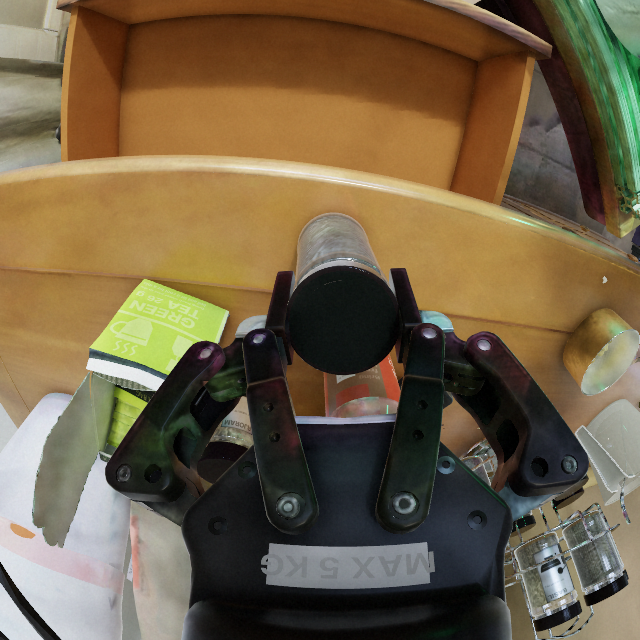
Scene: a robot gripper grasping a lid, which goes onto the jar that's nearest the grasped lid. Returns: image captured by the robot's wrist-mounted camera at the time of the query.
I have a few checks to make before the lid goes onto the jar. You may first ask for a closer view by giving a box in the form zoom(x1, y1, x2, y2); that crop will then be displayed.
zoom(230, 200, 450, 420)
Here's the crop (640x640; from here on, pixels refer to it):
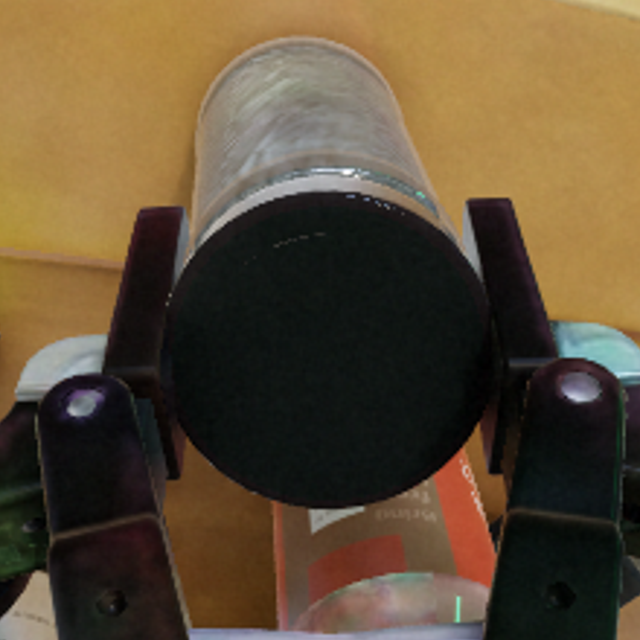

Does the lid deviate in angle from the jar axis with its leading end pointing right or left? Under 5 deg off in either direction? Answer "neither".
neither

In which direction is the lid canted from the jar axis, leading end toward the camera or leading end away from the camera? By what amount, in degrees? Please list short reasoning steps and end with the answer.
If it were straight, the lid would be seen about 33° from end-on
It's seen about 18° from end-on
Its back end leans 33 - 18 = 15° toward the camera, so its leading end points away from the camera
Answer: Away, 15 deg
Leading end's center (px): [328, 331]
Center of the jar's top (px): [328, 307]
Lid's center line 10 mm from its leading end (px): [328, 354]
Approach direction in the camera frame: [-0.03, -0.56, 0.83]
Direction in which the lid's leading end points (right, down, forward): [0.07, -0.33, 0.94]
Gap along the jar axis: 6.5 mm
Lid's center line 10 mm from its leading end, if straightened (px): [335, 371]
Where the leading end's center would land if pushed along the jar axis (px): [324, 307]
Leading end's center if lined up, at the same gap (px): [332, 330]
